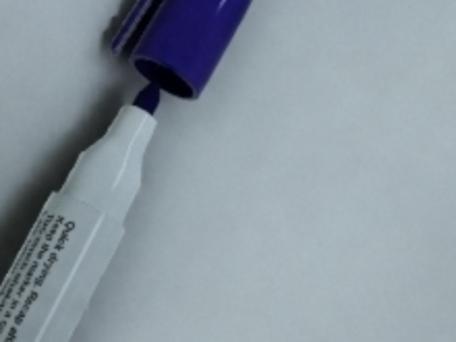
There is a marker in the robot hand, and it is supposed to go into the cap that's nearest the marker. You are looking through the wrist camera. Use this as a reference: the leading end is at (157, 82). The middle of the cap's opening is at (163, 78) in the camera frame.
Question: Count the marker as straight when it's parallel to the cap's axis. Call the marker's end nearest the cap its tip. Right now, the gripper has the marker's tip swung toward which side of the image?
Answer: Left

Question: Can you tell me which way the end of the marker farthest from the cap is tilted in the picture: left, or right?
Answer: Right

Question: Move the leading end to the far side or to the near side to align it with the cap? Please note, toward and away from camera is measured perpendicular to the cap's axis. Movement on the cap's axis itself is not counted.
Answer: Far side

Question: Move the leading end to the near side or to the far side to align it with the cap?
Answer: Far side

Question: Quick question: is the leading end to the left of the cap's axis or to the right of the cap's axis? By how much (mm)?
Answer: Left, 0.8 mm

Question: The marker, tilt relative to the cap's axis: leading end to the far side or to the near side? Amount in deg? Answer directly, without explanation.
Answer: Far side, 5 degrees

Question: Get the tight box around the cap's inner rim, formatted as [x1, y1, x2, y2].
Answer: [134, 58, 193, 97]

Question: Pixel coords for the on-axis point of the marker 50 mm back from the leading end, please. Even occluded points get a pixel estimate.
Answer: (31, 319)

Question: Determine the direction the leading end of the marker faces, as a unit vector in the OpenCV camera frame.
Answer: [0.44, -0.87, 0.22]

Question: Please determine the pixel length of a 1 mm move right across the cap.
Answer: 5.2

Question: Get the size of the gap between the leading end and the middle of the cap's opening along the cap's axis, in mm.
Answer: 2.0 mm

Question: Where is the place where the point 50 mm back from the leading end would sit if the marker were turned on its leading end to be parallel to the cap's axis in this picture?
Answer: (22, 313)

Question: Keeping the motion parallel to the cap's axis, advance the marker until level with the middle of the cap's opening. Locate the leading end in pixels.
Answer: (162, 73)
